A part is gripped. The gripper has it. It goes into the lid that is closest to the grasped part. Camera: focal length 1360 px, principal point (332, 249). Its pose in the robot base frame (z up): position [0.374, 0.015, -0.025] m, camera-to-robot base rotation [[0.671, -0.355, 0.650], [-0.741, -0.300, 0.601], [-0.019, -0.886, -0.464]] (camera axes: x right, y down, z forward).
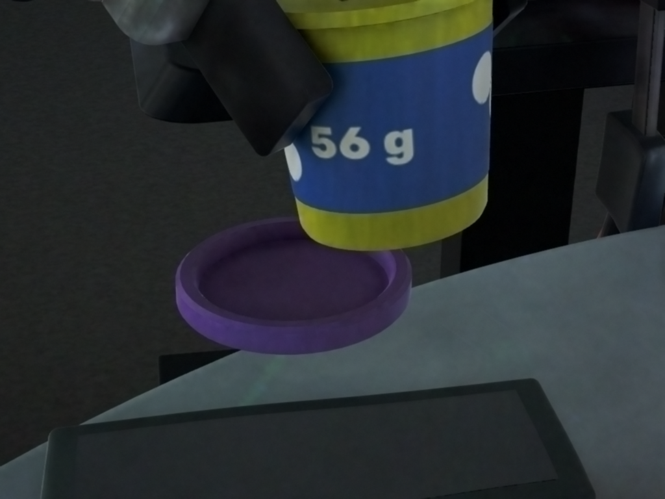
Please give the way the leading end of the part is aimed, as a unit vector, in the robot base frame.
[0.00, -0.15, -0.99]
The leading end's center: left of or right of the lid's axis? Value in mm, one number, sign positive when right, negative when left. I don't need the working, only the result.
21.1
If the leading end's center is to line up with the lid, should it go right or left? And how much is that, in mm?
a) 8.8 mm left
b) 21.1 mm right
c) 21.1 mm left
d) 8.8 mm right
c
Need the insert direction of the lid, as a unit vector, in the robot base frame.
[0.00, 0.00, -1.00]
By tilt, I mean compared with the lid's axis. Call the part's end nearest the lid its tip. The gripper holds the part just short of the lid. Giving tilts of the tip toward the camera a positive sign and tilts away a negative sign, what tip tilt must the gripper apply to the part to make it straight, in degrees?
-6°
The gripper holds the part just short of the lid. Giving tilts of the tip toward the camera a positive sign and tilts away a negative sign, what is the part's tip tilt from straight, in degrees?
+6°
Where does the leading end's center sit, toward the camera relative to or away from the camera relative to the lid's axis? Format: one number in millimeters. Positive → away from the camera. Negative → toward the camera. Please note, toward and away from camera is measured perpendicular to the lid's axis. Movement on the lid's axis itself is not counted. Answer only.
-12.6
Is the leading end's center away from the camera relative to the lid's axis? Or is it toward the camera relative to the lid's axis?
toward
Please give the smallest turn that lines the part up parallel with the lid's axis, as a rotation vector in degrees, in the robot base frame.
[9, 0, 0]
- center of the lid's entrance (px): (292, 267)
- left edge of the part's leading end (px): (299, 226)
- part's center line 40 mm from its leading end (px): (369, 17)
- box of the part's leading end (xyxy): [301, 181, 487, 252]
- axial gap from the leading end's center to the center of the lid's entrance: 18.4 mm
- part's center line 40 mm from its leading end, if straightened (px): (394, 21)
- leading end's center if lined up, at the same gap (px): (290, 189)
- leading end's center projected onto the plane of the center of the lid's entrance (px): (393, 295)
